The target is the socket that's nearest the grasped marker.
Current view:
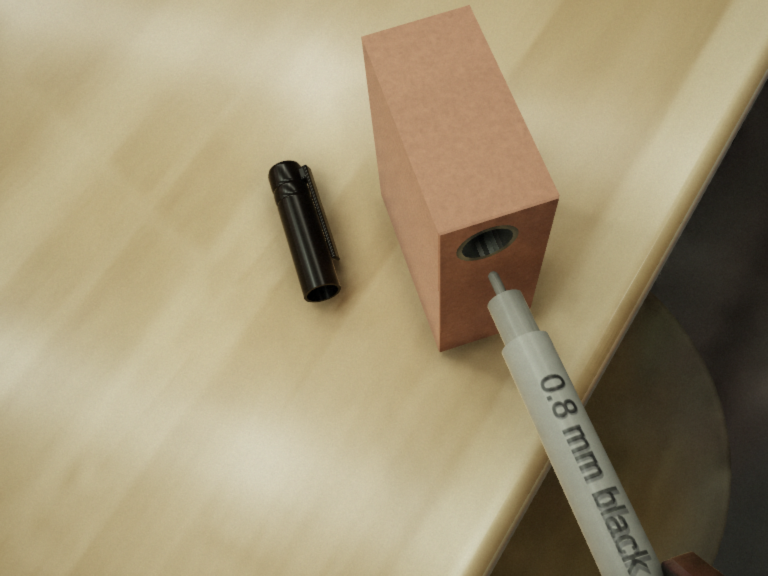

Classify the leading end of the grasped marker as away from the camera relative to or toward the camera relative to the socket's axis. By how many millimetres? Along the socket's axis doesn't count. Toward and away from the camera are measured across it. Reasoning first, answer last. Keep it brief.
Leading end at (491, 272), socket at (487, 243)
Gap along the axis ≈ 3.2 mm
Pushed straight in, it lands at (486, 261)
Its miss has a component of 15.9 px away from the camera
Scale that way ≈ 1.66 px/mm
Offset = 15.9 / 1.66 = 9.6 mm
So: 9.6 mm away

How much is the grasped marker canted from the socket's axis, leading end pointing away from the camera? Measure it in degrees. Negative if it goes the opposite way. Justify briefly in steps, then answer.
If it were straight, the grasped marker would be seen about 68° from end-on
It's seen about 63° from end-on
Its rear end leans 68 - 63 = 5° toward the camera, so its leading end points away from the camera
So: +5

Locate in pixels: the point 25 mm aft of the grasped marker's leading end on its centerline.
(532, 360)

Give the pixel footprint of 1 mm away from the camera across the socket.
1.7

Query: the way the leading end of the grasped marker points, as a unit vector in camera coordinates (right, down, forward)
[-0.32, -0.82, 0.49]

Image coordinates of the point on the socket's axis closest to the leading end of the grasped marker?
(492, 255)
